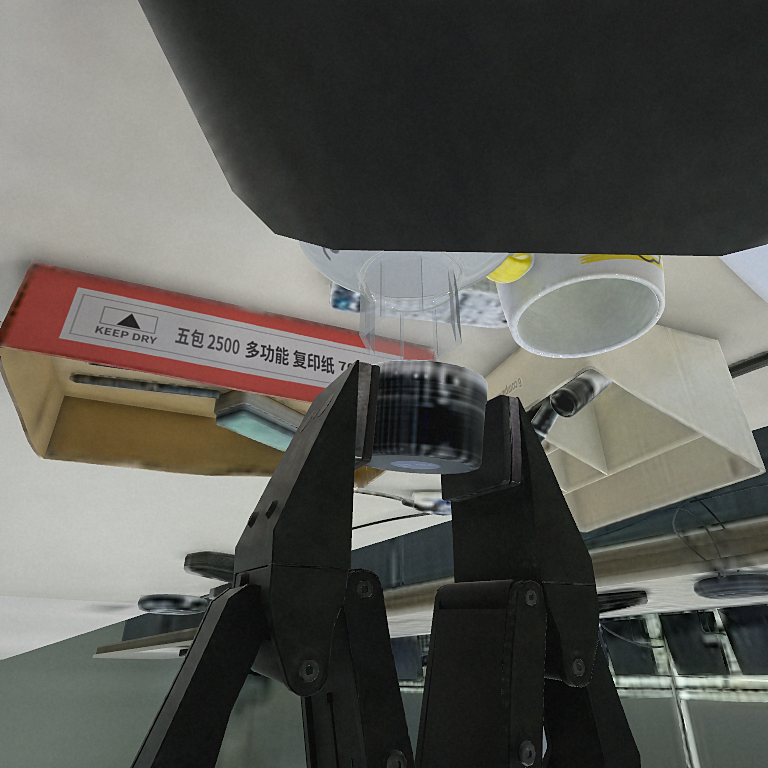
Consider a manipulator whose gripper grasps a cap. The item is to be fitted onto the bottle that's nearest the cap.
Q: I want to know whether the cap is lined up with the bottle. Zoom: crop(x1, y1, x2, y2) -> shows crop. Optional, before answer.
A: crop(250, 240, 520, 510)
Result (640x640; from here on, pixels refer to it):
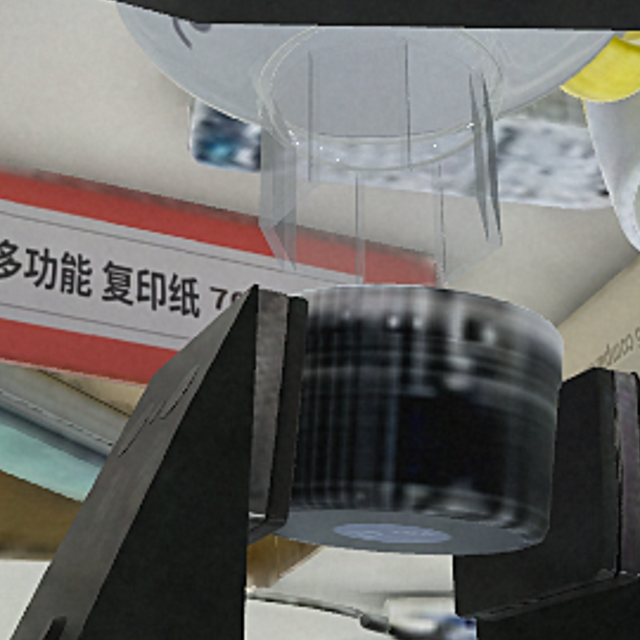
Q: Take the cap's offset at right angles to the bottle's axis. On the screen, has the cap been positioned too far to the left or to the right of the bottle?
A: It has been positioned too far to the right.
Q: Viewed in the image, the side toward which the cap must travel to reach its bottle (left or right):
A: Left
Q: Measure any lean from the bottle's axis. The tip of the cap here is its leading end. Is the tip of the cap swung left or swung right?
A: It's swung right.
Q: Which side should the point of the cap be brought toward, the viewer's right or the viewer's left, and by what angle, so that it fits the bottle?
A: The viewer's left, 5.3°
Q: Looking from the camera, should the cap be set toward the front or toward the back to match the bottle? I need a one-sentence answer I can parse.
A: It should be set toward the back.
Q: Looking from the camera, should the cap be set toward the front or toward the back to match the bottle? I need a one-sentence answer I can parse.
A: It should be set toward the back.
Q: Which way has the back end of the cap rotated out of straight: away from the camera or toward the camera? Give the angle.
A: Away from the camera, 10.7°
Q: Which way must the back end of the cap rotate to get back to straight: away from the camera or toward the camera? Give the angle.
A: Toward the camera, 10.7°
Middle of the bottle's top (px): (381, 237)
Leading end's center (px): (403, 335)
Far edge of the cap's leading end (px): (406, 376)
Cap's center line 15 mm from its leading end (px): (394, 480)
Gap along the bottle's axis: 13 mm
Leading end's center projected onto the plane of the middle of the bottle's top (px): (399, 227)
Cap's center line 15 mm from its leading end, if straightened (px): (408, 472)
